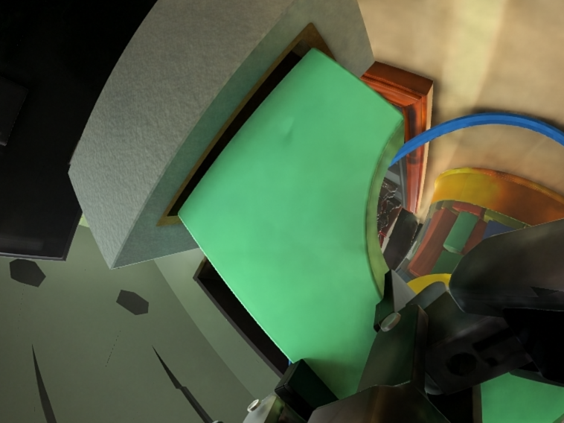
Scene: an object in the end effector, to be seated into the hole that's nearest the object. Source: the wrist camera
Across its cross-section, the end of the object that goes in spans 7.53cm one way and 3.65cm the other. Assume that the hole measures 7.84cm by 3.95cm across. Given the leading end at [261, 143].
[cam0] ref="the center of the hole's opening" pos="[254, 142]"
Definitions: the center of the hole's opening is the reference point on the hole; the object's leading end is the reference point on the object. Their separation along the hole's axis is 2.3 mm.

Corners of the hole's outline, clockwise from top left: [303, 36], [335, 82], [225, 211], [165, 217]
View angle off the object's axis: 61°
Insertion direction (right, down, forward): [-0.65, -0.72, 0.25]
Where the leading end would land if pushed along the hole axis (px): [257, 139]
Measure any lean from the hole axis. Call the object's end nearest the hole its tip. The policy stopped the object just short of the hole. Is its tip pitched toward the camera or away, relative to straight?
Its tip is pitched away from the camera.
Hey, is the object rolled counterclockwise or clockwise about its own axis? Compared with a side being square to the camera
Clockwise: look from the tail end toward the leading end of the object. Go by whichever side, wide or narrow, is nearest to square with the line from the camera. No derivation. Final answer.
Counterclockwise
